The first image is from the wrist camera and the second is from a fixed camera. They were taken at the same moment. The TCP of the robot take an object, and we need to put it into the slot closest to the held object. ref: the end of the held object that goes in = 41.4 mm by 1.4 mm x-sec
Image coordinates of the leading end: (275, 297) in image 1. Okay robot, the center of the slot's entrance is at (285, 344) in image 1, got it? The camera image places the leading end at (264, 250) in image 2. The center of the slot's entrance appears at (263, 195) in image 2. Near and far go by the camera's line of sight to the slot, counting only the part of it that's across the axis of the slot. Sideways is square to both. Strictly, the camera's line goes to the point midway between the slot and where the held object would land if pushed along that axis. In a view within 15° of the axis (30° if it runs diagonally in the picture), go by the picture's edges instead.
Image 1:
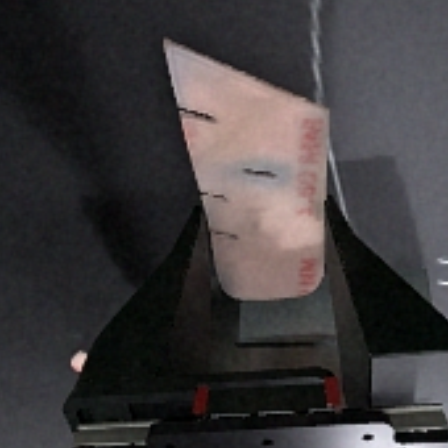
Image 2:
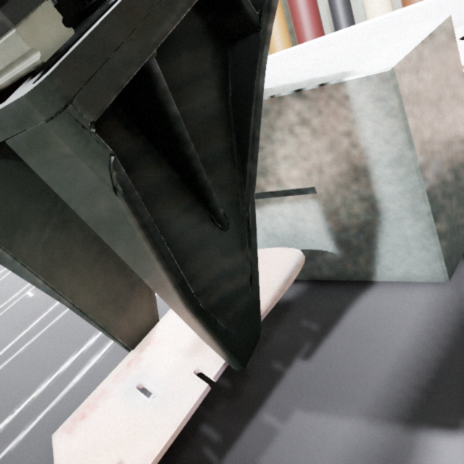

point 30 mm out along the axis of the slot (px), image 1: (276, 303)
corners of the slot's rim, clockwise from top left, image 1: (234, 342), (338, 340), (338, 346), (233, 347)
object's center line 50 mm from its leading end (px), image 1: (256, 204)
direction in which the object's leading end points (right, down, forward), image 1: [0.18, 0.63, 0.76]
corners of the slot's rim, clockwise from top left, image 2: (215, 197), (314, 186), (317, 193), (218, 202)
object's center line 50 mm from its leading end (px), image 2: (181, 358)
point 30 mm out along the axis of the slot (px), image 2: (213, 240)
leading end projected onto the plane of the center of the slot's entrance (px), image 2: (283, 230)
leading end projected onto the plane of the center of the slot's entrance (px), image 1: (279, 314)
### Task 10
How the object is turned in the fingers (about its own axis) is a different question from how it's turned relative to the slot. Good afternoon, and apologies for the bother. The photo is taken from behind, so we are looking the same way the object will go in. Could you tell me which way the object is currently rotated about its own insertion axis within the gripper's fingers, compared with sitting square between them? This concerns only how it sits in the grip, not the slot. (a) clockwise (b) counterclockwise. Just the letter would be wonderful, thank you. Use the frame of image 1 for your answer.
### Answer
a
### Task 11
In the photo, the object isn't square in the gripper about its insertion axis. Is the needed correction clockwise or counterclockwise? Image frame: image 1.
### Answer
Counterclockwise
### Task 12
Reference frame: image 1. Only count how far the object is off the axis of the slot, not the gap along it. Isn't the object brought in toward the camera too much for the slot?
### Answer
No
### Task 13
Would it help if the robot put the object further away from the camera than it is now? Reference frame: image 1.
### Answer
No
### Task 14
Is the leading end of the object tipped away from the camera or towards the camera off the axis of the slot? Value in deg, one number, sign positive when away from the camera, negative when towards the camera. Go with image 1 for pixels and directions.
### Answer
-5
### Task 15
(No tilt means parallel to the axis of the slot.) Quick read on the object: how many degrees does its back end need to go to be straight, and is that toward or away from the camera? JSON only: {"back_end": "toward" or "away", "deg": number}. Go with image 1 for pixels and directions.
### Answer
{"back_end": "toward", "deg": 5}
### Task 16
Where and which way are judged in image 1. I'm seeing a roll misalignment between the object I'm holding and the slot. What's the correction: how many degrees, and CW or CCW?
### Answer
4° CW
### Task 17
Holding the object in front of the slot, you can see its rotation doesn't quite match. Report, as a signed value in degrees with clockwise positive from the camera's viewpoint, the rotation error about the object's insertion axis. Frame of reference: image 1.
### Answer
-4 degrees
